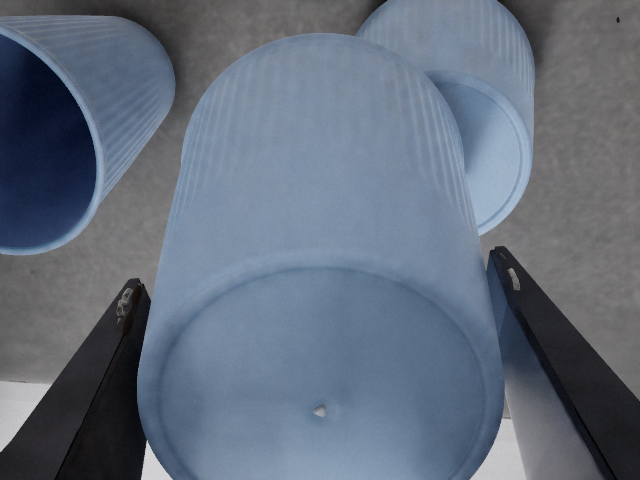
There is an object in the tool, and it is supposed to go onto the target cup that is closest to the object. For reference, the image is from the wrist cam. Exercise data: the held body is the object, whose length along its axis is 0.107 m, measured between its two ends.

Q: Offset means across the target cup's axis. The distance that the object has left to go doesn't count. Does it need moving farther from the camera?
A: No.
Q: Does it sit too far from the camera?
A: Yes.
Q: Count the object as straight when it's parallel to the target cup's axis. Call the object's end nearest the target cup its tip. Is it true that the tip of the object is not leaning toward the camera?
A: Yes
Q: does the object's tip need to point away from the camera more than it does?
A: no
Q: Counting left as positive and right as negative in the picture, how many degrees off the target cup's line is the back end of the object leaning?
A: -8.4°
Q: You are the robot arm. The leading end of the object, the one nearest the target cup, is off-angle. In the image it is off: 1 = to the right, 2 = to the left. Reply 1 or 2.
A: 2
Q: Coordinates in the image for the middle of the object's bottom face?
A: [322, 177]
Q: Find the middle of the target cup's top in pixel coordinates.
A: [436, 164]
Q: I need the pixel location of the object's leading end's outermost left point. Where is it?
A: [182, 154]
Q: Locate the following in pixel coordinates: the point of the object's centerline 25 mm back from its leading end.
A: [322, 209]
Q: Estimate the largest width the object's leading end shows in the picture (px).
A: 281
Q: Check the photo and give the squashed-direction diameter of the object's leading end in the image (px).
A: 265
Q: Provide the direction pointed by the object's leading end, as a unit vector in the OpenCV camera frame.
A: [0.01, -0.43, 0.90]
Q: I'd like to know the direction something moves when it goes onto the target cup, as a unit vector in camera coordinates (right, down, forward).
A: [0.16, -0.44, 0.88]
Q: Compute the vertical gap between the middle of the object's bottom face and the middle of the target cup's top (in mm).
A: 9
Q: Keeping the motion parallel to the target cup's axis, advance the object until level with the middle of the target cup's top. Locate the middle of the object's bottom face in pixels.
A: [327, 167]
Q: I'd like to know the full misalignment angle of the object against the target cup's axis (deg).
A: 8.8
